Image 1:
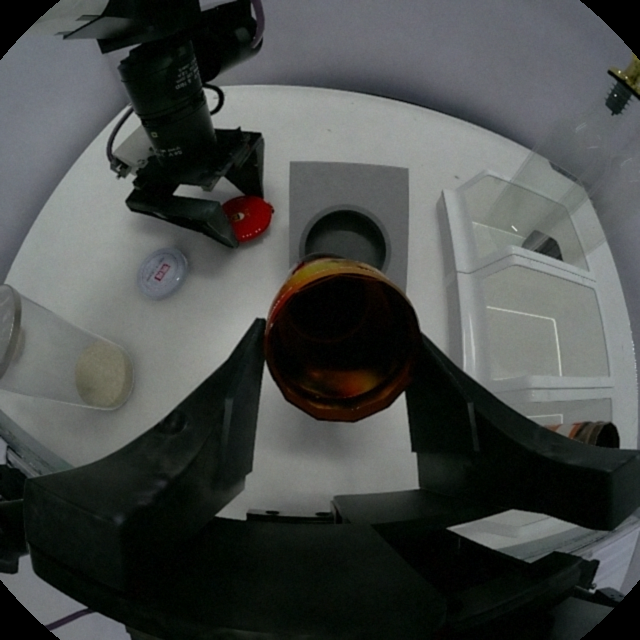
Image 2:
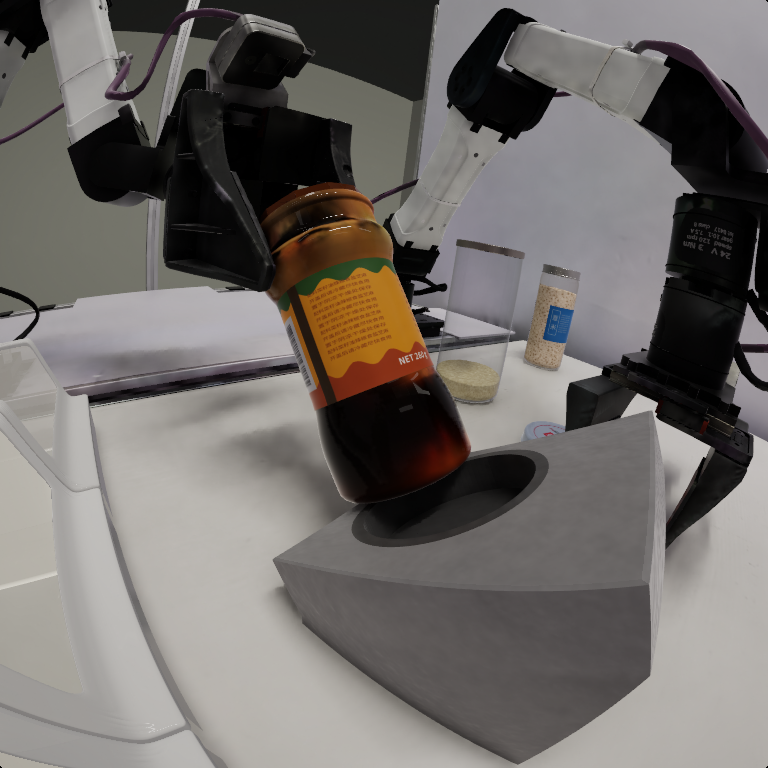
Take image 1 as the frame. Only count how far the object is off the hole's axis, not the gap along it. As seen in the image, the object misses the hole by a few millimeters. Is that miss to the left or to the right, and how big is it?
To the left, 19.2 mm
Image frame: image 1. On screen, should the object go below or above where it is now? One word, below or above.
above
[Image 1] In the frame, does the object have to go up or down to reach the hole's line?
It has to go up in the frame.
